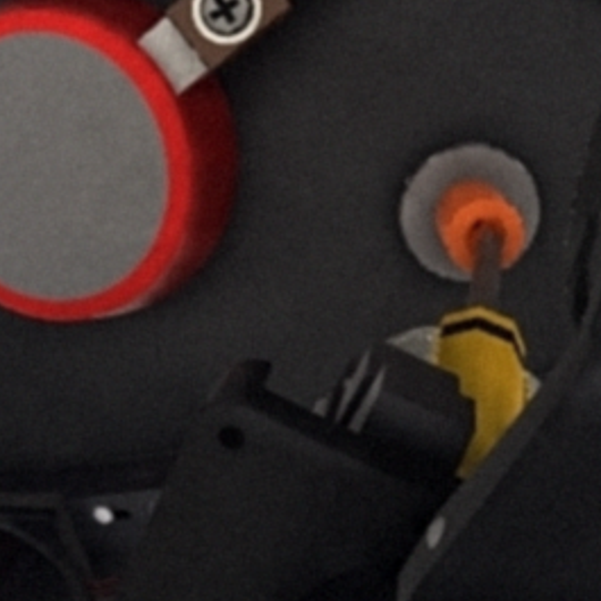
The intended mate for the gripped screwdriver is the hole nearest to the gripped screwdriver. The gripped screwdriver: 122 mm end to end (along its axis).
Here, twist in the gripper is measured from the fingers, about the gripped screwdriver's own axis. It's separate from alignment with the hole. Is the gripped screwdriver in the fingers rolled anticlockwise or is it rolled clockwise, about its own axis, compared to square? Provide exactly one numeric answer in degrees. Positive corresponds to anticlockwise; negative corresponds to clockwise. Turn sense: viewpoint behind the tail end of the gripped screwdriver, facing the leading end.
1.4

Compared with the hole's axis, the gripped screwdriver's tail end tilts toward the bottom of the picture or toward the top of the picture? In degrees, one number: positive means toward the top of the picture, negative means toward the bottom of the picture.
-11.3

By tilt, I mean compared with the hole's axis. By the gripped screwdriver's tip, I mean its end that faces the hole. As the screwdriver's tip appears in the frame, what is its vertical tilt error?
Tip tilted up

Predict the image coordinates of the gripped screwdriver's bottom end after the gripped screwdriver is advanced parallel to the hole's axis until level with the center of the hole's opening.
(489, 236)

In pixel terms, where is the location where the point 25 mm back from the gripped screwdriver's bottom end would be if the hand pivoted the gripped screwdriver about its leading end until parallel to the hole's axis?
(505, 258)

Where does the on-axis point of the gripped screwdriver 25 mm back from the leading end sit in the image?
(486, 273)

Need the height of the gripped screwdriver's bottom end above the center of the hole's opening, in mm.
1.9

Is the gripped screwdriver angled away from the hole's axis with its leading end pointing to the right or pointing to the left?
Right

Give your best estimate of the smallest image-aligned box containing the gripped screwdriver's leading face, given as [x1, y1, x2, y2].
[476, 224, 505, 250]

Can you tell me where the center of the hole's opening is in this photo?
(485, 236)
